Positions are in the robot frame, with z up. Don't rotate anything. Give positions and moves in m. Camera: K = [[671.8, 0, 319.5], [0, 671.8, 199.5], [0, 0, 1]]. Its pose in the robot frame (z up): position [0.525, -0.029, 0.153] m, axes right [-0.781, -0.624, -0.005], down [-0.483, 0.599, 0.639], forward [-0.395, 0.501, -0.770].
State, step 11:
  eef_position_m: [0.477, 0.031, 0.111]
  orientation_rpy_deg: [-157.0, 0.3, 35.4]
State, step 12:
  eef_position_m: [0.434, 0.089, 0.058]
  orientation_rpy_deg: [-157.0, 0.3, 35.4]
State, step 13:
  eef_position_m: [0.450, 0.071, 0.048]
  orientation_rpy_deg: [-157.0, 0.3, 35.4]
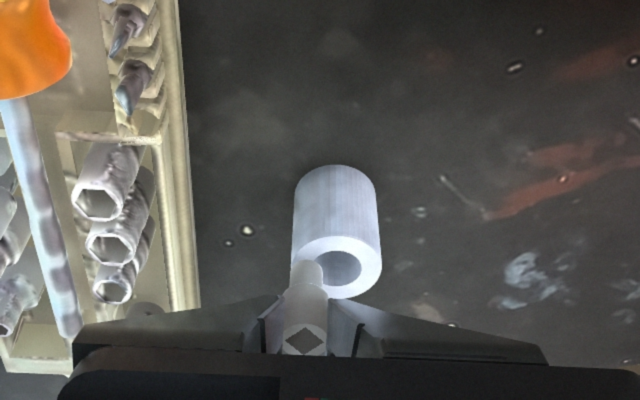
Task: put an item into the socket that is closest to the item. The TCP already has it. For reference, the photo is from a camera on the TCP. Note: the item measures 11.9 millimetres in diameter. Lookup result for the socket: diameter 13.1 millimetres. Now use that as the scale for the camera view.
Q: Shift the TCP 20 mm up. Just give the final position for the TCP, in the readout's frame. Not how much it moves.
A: [0.450, 0.071, 0.068]
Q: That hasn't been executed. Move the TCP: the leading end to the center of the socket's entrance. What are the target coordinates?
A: [0.444, 0.066, 0.048]
